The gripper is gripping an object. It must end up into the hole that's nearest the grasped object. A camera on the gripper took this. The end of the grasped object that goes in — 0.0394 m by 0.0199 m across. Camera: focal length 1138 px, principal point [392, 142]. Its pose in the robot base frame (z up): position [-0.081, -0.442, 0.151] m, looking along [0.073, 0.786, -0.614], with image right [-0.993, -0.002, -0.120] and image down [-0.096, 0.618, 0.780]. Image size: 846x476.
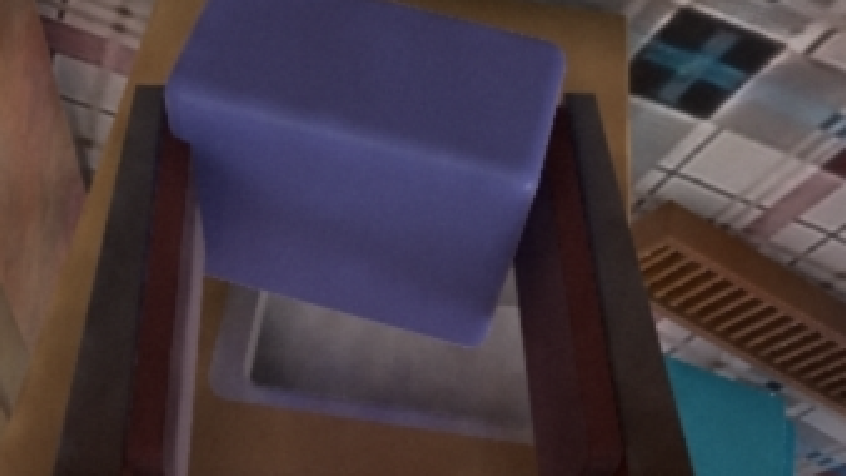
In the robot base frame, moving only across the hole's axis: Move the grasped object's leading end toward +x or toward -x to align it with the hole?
-x
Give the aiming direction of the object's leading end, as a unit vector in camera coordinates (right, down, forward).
[-0.07, 0.56, 0.82]
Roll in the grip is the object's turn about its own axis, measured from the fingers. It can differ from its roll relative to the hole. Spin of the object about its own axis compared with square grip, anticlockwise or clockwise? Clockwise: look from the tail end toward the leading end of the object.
clockwise
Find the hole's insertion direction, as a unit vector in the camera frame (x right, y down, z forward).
[-0.09, 0.61, 0.79]
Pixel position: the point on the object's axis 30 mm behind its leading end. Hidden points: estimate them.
[366, 118]
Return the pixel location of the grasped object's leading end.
[353, 250]
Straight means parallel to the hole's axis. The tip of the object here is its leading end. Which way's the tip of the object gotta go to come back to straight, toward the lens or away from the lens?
Toward
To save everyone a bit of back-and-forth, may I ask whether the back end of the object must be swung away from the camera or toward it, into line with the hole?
Away
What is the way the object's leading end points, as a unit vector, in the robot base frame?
[0.08, 1.00, -0.06]
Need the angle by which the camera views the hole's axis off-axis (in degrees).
29°
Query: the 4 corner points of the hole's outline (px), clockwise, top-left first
[273, 232], [564, 275], [560, 431], [240, 383]
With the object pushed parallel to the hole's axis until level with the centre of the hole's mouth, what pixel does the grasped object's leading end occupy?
[345, 317]
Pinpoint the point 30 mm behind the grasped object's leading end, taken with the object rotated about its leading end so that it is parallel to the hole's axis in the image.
[371, 107]
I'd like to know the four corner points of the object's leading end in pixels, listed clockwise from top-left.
[238, 155], [511, 228], [480, 356], [188, 274]
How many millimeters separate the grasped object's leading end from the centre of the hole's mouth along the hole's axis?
18.1 mm
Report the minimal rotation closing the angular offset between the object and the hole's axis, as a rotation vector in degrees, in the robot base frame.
[3, 0, -1]
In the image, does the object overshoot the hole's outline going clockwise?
Yes.
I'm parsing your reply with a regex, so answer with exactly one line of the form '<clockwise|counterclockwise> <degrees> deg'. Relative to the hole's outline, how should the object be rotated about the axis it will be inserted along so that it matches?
counterclockwise 8 deg
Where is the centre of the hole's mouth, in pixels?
[410, 327]
